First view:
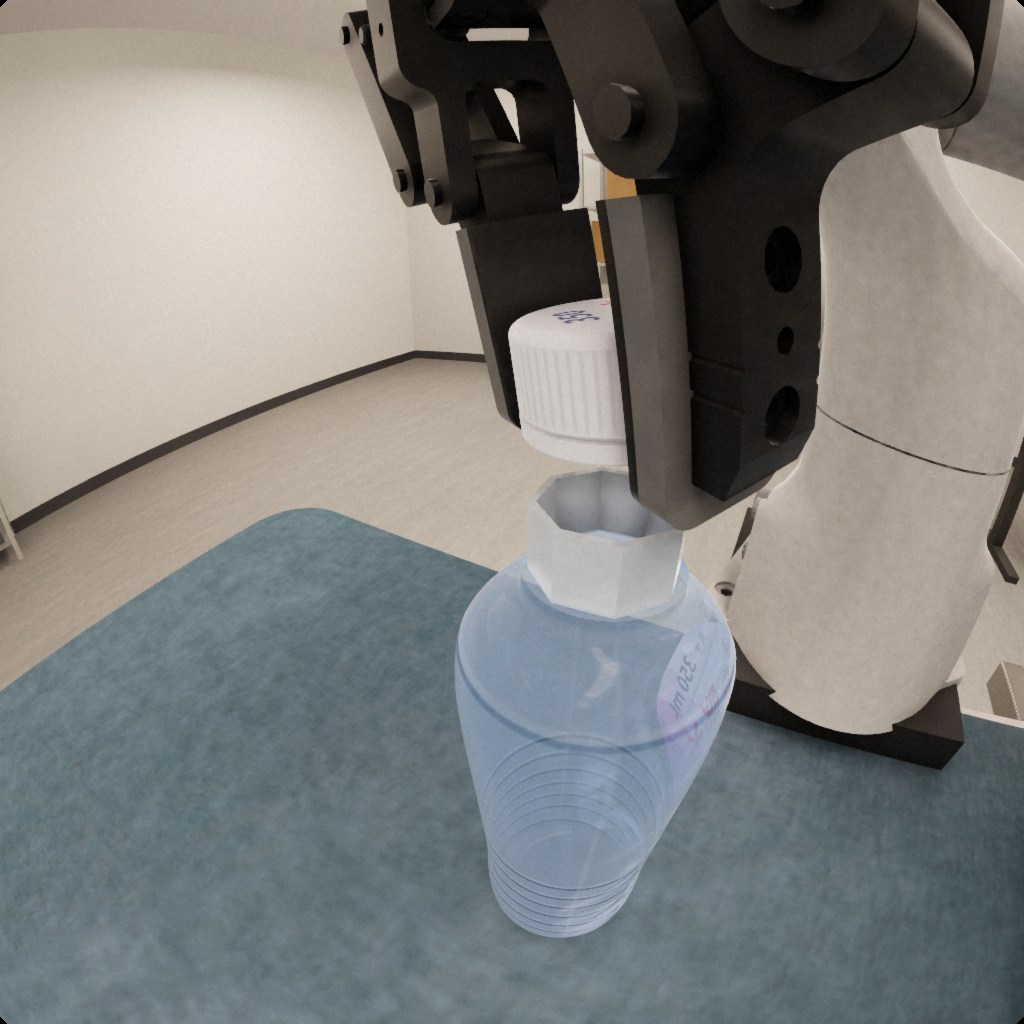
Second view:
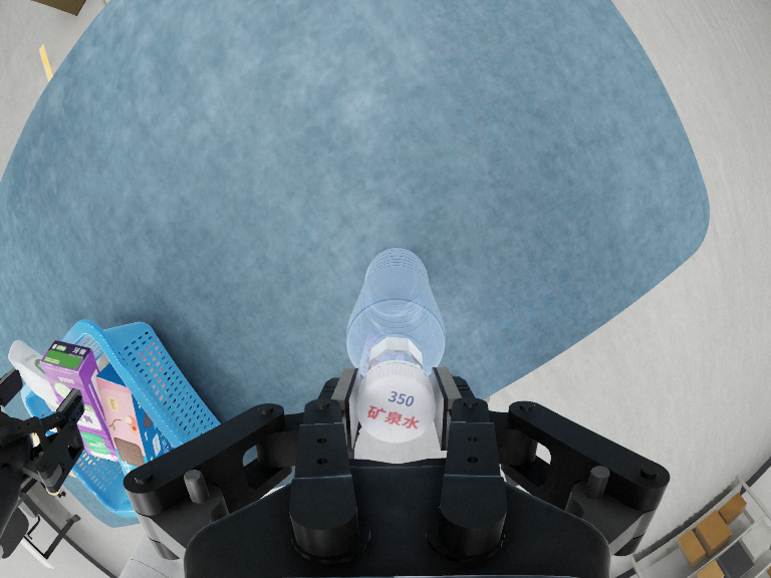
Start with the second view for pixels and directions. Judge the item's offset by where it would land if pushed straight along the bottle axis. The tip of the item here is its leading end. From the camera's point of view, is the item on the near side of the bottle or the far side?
The far side.
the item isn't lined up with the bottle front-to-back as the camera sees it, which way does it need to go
forward, toward the camera
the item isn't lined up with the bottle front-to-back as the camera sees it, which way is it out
back, away from the camera
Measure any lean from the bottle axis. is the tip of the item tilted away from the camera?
yes
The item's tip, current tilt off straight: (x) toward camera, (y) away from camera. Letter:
y
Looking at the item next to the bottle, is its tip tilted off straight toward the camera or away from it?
Its tip is tilted off away from the camera.
